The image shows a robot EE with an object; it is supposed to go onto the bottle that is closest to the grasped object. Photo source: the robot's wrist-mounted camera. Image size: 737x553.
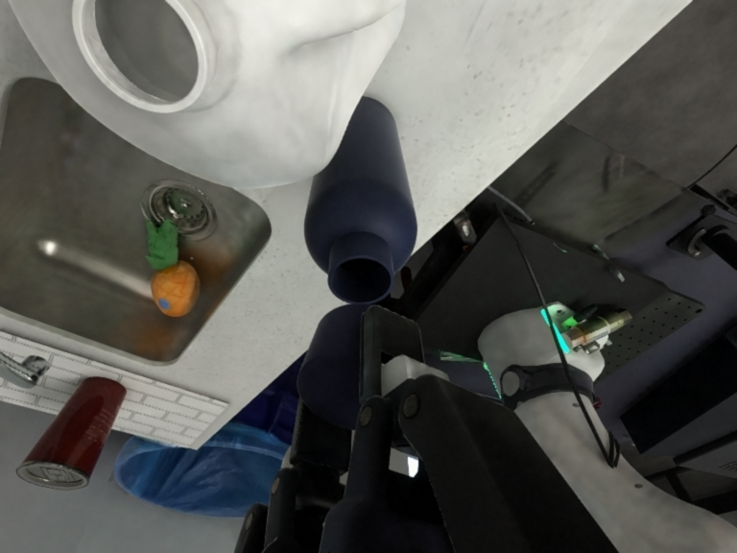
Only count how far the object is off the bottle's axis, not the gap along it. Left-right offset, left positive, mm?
-1.9 mm

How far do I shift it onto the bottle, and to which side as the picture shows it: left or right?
1.9 mm to the left

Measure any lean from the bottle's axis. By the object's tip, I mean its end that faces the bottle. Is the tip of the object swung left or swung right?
It's swung right.

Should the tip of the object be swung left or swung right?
It should be swung left.

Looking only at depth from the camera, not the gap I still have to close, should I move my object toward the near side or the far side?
Toward the far side.

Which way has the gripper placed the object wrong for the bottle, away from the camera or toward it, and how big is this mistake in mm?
Toward the camera, 13.1 mm.

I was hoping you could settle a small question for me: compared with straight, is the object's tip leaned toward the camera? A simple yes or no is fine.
No

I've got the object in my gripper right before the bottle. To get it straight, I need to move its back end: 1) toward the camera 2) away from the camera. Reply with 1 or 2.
2
